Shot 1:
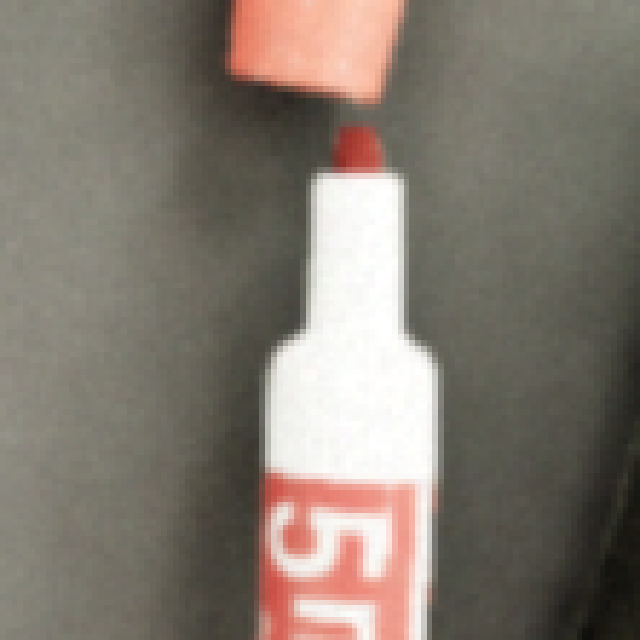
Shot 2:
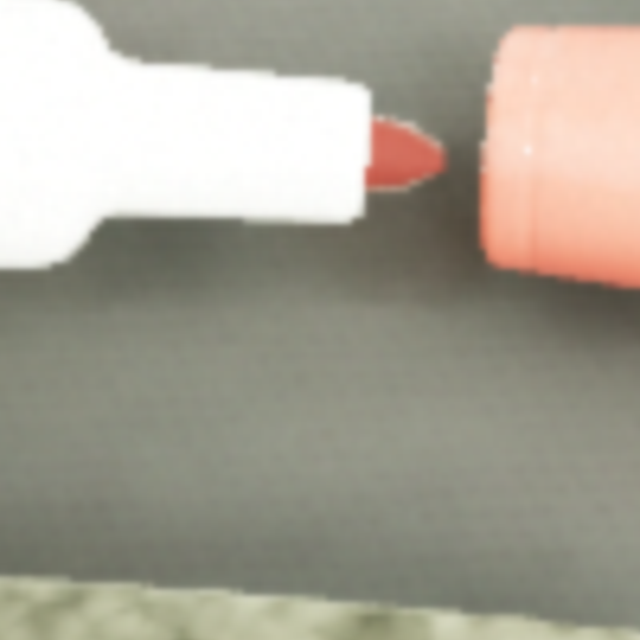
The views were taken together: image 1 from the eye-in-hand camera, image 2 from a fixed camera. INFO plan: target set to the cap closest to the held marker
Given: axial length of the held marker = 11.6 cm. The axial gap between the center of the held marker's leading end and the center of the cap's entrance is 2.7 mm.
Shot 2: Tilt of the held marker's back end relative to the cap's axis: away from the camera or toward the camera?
Toward

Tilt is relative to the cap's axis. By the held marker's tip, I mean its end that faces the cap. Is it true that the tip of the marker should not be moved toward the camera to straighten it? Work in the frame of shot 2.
No

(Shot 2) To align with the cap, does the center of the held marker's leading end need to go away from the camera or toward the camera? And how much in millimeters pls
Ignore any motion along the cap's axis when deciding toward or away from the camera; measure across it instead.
7 mm away

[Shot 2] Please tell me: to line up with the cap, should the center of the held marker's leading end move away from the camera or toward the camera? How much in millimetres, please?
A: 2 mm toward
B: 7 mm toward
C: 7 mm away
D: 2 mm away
C
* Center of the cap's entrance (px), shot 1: [302, 87]
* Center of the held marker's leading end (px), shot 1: [357, 125]
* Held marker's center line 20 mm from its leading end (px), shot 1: [355, 322]
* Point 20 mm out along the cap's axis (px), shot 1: [267, 274]
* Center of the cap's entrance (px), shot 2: [497, 146]
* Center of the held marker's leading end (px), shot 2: [442, 158]
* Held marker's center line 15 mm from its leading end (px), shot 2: [205, 143]
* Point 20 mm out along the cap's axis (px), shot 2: [196, 122]
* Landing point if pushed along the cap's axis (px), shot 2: [485, 161]
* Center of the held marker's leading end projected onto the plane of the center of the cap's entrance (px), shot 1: [362, 99]

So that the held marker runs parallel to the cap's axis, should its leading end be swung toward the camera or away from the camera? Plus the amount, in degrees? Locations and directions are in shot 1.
6.5° toward
